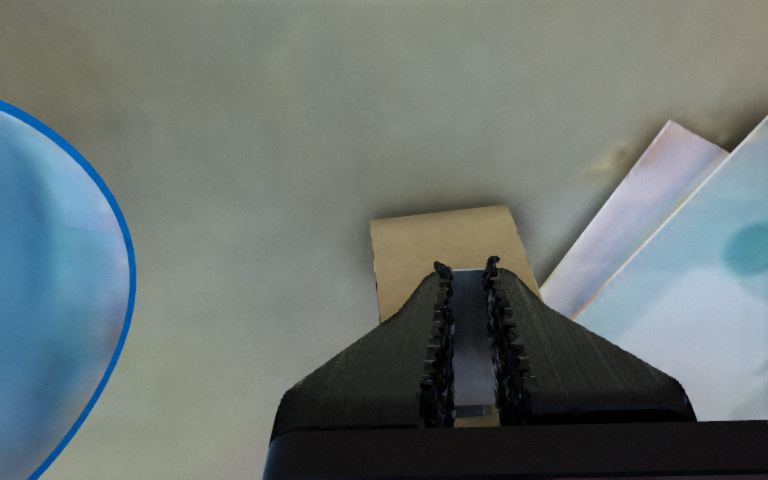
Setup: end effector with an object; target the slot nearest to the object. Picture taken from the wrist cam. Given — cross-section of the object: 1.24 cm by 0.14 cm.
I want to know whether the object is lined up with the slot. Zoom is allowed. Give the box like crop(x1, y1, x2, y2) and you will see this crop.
crop(360, 230, 600, 470)
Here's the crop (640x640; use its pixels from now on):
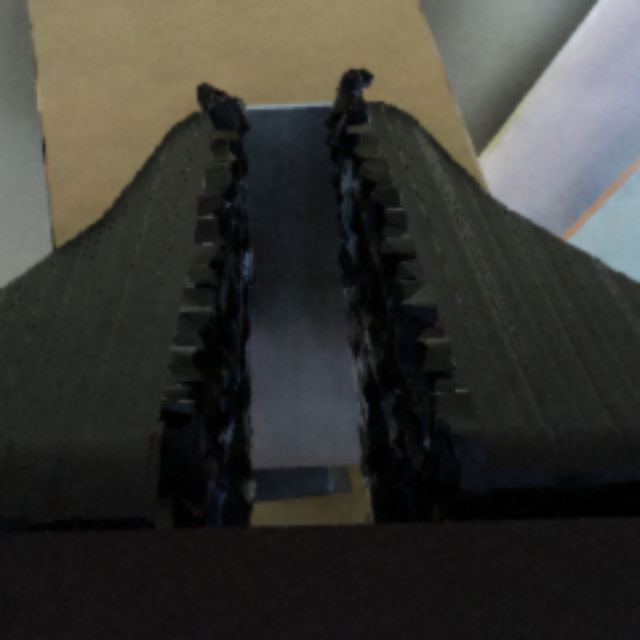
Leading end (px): [308, 465]
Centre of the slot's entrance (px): [246, 486]
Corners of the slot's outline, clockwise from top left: [160, 481], [327, 461], [334, 490], [164, 510]
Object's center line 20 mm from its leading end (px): [297, 236]
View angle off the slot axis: 45°
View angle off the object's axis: 70°
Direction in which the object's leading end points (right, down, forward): [0.07, 0.99, 0.16]
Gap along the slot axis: 2.4 mm
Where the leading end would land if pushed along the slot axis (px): [309, 485]
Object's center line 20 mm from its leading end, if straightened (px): [299, 282]
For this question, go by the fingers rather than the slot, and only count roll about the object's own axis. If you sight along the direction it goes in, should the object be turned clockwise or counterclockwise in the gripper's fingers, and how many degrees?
Clockwise, 2 degrees
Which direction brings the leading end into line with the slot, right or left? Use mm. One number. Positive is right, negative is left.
-5.4
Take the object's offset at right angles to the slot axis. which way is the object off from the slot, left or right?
right
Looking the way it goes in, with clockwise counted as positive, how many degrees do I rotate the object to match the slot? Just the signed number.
-4
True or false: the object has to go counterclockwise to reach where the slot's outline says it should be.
True.
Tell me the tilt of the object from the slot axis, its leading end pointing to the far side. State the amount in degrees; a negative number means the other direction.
-24
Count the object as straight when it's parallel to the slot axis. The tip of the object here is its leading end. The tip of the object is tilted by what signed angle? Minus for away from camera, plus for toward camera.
+24°
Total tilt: 24°
